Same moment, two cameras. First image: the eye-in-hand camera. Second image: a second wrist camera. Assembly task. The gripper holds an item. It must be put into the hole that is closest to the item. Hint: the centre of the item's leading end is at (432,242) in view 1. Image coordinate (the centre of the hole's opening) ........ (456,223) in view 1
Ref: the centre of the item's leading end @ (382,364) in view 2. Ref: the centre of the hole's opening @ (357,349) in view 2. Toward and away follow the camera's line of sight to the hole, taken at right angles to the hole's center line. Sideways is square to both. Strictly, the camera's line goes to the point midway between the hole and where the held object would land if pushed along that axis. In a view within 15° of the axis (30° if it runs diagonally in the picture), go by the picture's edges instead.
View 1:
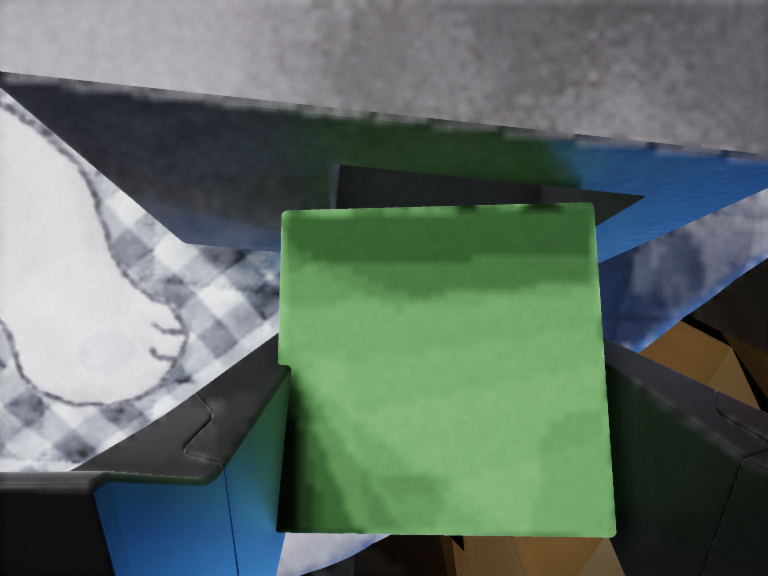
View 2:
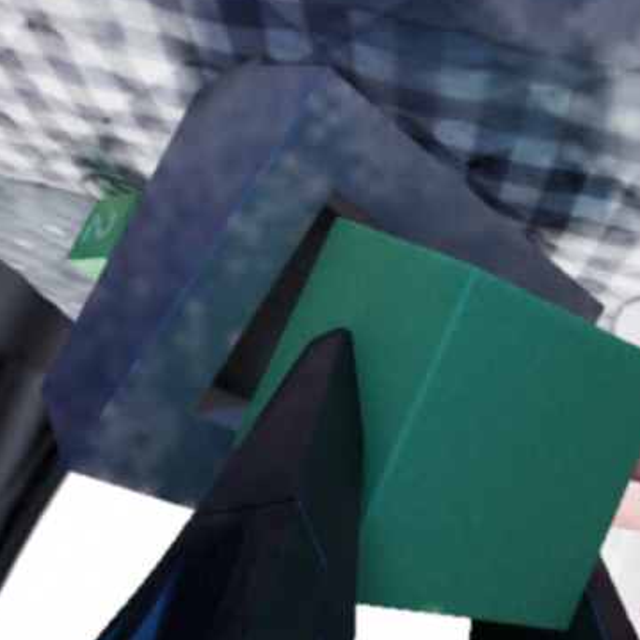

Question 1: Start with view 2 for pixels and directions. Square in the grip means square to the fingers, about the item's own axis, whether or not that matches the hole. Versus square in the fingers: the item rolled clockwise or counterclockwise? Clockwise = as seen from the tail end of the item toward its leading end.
counterclockwise

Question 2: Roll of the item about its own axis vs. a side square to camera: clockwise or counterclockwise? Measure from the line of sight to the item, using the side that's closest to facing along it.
counterclockwise

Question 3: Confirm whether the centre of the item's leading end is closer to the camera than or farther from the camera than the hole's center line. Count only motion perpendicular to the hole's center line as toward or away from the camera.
farther

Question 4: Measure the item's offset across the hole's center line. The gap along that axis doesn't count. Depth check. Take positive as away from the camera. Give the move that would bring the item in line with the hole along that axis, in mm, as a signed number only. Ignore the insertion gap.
-4.6

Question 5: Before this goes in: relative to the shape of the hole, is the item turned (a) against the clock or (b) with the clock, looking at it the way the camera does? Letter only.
a
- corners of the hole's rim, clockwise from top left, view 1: (326,163), (647,196), (537,261), (332,241)
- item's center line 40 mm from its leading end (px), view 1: (436,447)
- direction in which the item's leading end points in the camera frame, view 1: [-0.01, -0.99, 0.16]
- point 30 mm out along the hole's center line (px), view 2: (436,405)
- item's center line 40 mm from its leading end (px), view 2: (490,442)
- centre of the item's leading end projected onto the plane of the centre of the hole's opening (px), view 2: (372,357)
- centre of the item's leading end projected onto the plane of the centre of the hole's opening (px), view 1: (434,221)

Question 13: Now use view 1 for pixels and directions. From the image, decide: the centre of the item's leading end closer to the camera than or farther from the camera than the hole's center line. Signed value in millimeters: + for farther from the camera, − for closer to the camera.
-0.5
